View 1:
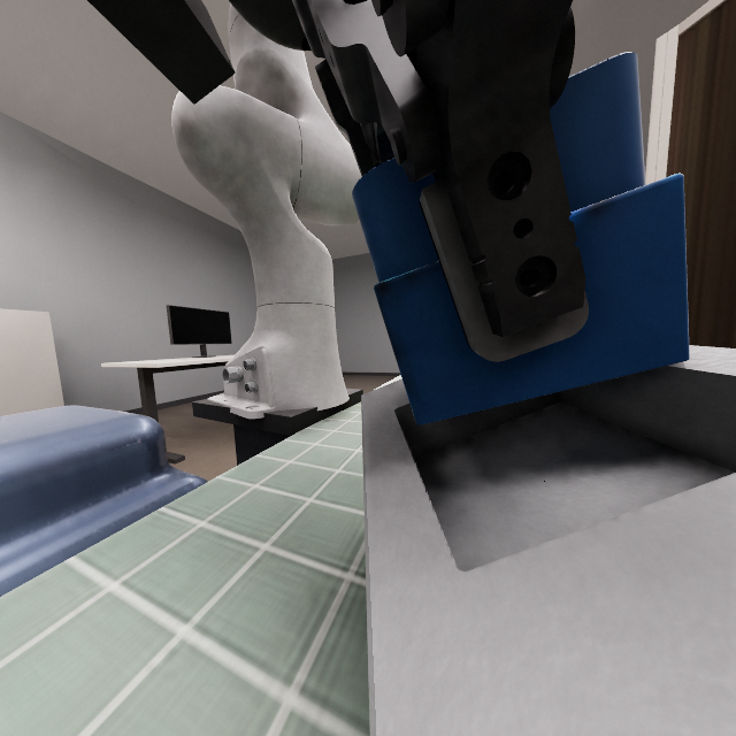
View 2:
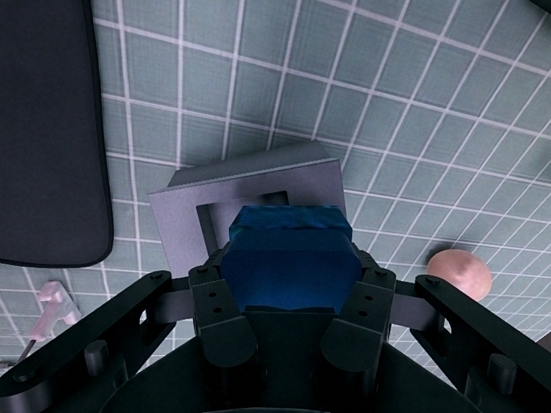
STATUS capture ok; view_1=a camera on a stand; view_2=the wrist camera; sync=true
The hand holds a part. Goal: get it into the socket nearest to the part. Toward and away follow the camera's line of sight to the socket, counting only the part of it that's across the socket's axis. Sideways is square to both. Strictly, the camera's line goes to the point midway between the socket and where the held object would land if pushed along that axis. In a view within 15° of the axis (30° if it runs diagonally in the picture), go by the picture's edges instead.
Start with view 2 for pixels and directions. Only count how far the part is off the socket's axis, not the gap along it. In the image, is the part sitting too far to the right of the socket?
Yes
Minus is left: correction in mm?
-28.5 mm
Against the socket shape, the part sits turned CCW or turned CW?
CW
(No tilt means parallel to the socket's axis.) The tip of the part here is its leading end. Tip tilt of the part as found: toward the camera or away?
As found, the tip is tilted 4° toward the camera.
